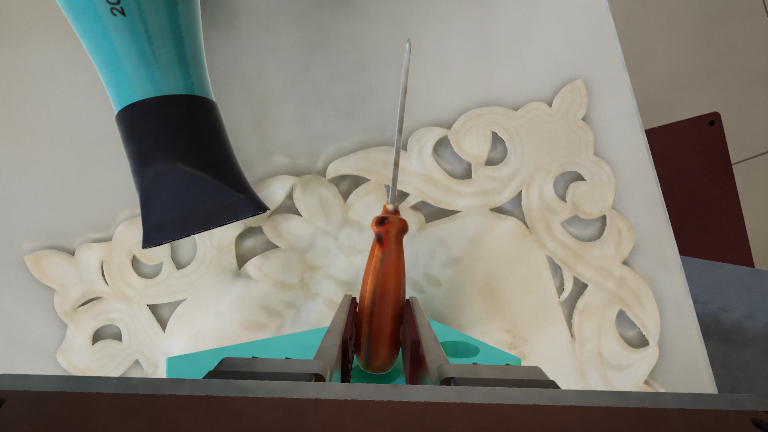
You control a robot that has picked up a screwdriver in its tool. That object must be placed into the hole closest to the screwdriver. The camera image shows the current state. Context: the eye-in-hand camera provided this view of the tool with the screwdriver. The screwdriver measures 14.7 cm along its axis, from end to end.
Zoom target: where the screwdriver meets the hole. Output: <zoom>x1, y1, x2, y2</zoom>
<zoom>290, 180, 530, 420</zoom>
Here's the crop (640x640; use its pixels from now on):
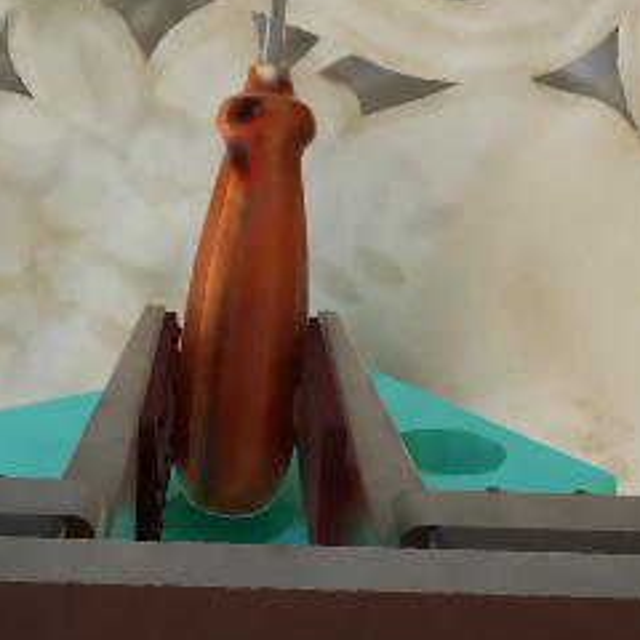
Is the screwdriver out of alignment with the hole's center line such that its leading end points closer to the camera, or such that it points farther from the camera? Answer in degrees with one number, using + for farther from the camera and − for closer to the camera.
-7
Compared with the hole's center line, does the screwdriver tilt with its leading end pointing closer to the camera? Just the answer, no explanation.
Yes
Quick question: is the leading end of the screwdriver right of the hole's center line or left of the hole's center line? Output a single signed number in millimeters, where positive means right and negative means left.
-0.1
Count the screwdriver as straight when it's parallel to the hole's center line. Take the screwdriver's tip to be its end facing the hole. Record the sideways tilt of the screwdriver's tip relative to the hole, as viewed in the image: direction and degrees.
Left, 7°
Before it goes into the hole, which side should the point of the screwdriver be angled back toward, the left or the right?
It should be angled back toward the right.
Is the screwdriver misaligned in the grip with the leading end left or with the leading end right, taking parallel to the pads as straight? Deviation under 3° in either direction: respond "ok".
Left
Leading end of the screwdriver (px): [226, 510]
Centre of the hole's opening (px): [226, 513]
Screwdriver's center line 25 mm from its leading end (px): [243, 348]
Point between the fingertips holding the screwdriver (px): [239, 374]
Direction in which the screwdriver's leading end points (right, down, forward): [-0.10, 0.99, -0.10]
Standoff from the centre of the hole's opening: 1.8 mm
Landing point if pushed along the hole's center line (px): [226, 522]
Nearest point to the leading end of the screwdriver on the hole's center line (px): [226, 502]
